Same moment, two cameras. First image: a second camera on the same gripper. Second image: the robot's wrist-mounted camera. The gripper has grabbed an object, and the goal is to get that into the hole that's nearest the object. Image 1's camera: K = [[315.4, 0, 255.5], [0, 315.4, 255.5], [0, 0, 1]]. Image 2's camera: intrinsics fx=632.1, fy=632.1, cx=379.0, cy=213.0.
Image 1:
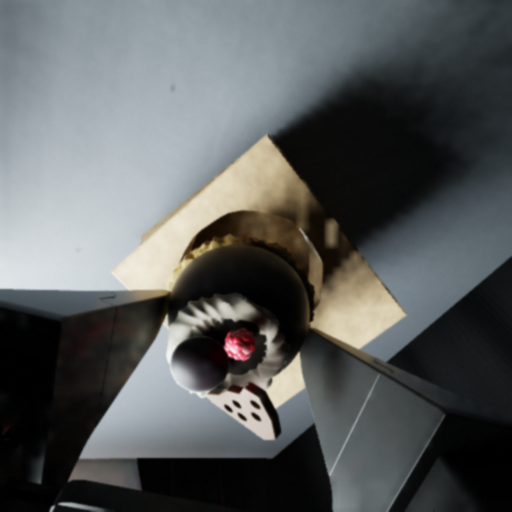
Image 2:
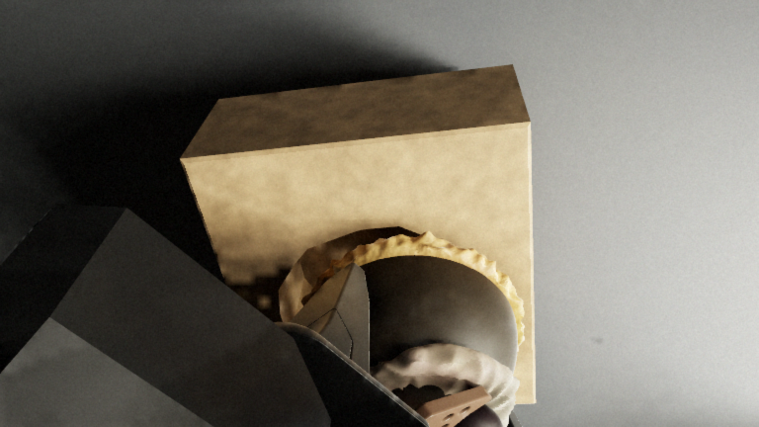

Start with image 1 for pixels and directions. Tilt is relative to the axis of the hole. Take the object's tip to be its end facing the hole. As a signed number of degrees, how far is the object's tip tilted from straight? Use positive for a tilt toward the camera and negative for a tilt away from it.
+2°

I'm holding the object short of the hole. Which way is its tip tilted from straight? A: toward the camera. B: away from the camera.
A

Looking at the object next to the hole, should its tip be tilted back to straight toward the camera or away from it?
Its tip should be tilted back away from the camera.

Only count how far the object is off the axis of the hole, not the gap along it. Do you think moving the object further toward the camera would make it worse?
No

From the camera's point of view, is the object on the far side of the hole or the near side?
The far side

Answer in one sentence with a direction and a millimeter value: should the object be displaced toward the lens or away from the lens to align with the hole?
It should be displaced 8.1 mm toward the lens.

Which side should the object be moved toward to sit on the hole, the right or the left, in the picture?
right

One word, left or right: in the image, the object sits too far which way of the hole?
left

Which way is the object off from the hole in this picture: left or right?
left
